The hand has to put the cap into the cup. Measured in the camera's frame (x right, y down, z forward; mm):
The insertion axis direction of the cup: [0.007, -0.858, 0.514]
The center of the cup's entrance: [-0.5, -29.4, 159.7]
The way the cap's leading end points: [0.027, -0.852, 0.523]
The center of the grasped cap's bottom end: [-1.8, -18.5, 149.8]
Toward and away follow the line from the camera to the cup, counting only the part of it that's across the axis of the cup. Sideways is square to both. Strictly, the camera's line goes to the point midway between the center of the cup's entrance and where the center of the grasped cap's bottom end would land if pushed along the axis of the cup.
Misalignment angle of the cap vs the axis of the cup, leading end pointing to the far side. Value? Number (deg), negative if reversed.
0.6

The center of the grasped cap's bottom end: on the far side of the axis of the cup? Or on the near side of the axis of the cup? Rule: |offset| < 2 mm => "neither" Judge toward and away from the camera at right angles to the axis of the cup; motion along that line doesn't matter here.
Near side

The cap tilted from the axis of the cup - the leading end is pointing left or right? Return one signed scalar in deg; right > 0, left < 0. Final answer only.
1.2

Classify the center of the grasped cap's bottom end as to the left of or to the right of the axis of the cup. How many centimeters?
0.1 cm left
